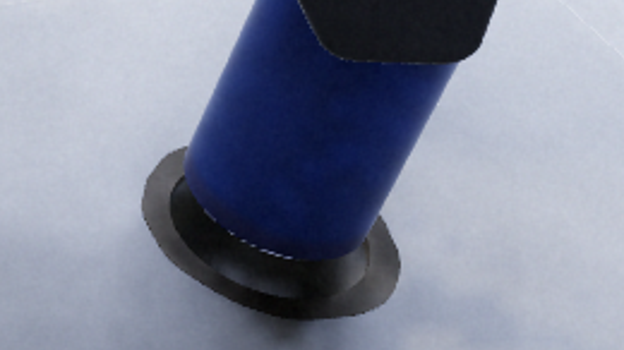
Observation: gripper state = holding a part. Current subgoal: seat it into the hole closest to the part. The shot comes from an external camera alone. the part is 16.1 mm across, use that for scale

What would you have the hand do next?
Tilt the part's rear end 4° to the left, pivoting on its leading end. Shift the part 0.6 mm to the right. Then push it straight in.
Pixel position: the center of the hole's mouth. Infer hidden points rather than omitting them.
(270, 227)
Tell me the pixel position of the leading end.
(275, 195)
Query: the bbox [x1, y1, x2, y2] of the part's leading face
[181, 130, 367, 264]
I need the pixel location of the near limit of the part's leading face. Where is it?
(253, 251)
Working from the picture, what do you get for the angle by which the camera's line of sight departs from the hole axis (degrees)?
54°
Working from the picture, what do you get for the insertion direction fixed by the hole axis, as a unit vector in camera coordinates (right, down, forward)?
[-0.31, 0.74, 0.59]
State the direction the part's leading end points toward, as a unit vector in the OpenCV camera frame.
[-0.37, 0.72, 0.59]
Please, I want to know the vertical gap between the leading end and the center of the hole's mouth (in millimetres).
3.2 mm
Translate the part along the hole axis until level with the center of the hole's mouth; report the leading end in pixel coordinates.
(263, 226)
